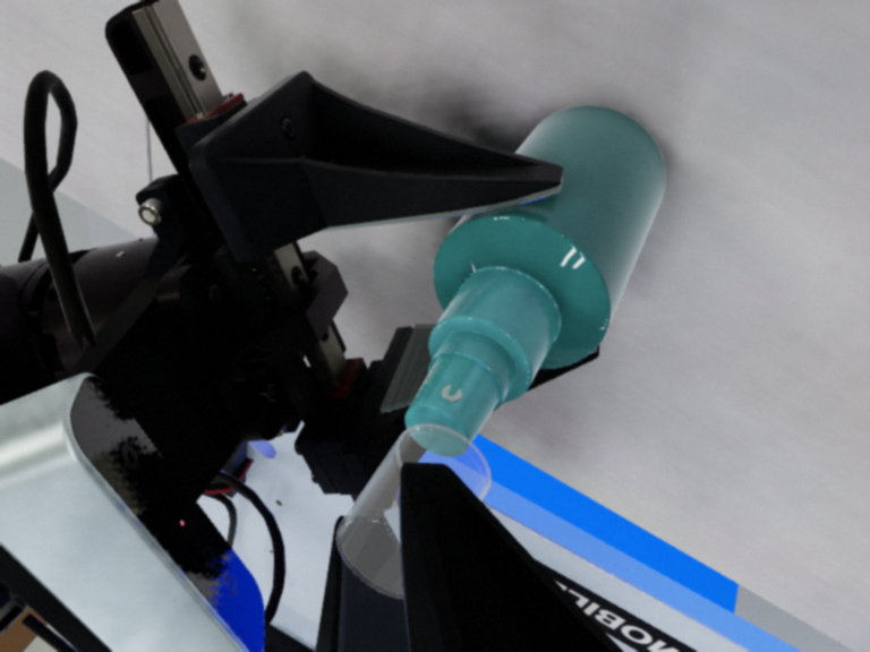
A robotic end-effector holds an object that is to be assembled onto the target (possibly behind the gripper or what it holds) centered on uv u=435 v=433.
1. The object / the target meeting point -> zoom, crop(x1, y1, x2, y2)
crop(300, 270, 620, 590)
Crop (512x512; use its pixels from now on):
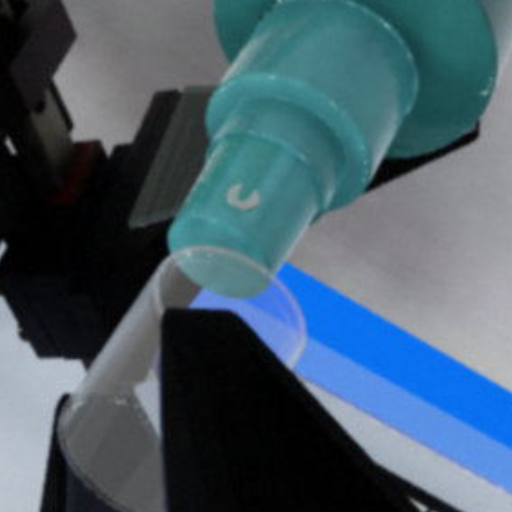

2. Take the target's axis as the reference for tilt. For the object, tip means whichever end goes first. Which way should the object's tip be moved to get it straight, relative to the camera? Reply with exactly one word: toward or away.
toward

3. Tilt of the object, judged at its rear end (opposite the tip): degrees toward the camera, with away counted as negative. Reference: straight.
8°

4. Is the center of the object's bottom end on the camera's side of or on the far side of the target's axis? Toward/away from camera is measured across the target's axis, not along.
Far side

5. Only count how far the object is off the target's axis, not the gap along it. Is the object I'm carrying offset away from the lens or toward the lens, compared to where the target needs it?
It's offset away from the lens.

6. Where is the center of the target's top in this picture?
(217, 260)

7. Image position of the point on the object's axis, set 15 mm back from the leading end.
(175, 398)

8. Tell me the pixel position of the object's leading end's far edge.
(201, 357)

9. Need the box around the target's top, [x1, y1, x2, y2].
[165, 218, 270, 301]

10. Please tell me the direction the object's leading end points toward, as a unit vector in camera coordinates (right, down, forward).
[0.41, -0.49, 0.77]

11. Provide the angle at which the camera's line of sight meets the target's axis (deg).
55°

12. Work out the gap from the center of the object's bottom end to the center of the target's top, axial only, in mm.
4 mm

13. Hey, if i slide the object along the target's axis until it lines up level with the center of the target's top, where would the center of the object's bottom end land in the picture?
(243, 286)

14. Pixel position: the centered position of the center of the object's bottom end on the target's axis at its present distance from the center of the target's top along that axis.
(201, 286)
